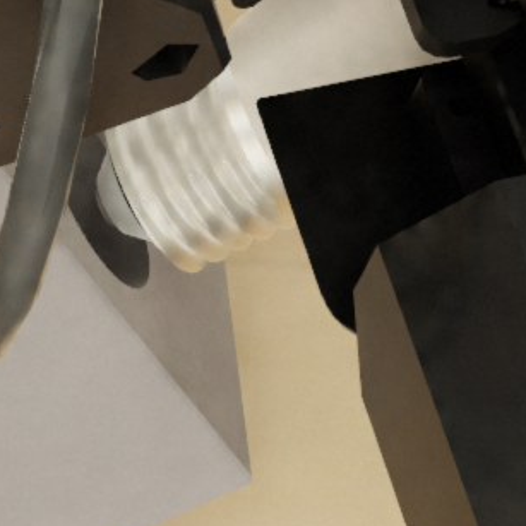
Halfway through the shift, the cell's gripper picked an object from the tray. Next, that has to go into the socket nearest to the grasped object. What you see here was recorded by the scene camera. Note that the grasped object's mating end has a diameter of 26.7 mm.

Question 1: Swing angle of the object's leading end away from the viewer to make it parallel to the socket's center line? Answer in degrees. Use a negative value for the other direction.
-1

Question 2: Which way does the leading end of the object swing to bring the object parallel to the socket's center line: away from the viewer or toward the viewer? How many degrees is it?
1° toward

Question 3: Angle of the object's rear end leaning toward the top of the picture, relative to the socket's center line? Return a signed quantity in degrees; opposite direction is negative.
0

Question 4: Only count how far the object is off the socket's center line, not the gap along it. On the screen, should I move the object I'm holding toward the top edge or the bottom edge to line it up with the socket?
top

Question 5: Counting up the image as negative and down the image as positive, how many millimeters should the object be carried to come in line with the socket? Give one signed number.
-2.1 mm

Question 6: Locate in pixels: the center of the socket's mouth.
(98, 194)

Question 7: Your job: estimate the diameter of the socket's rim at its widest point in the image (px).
205

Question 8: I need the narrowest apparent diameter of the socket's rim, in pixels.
61

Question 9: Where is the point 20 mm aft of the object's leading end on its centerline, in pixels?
(232, 146)

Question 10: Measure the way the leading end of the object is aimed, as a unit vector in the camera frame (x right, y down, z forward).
[-0.86, 0.42, 0.31]

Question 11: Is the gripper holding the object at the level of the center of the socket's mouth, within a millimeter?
yes

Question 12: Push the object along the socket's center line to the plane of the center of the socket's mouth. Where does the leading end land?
(104, 208)

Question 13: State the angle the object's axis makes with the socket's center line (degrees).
1
